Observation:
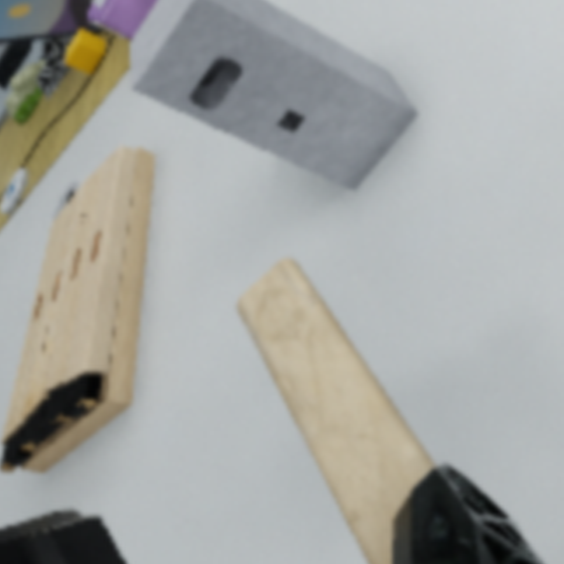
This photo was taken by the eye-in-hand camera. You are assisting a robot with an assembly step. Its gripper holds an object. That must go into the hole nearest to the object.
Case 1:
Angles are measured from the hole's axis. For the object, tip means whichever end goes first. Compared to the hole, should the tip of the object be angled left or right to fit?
Right.
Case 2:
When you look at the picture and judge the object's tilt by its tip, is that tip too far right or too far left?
The tip is too far left.
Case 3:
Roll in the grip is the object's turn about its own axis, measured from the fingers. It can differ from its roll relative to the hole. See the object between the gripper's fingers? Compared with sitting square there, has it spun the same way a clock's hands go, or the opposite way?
It has spun the same way as a clock's hands, by 20°.
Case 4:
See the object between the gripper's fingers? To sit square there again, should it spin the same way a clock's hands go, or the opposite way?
It should spin the opposite way to a clock's hands, by 20°.
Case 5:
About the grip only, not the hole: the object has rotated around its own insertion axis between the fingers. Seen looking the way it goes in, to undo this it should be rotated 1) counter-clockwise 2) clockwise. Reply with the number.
1
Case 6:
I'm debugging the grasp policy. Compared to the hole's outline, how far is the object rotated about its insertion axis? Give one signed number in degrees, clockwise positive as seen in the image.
20°
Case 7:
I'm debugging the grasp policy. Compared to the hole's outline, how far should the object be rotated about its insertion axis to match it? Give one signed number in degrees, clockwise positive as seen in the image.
-20°
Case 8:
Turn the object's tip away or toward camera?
toward
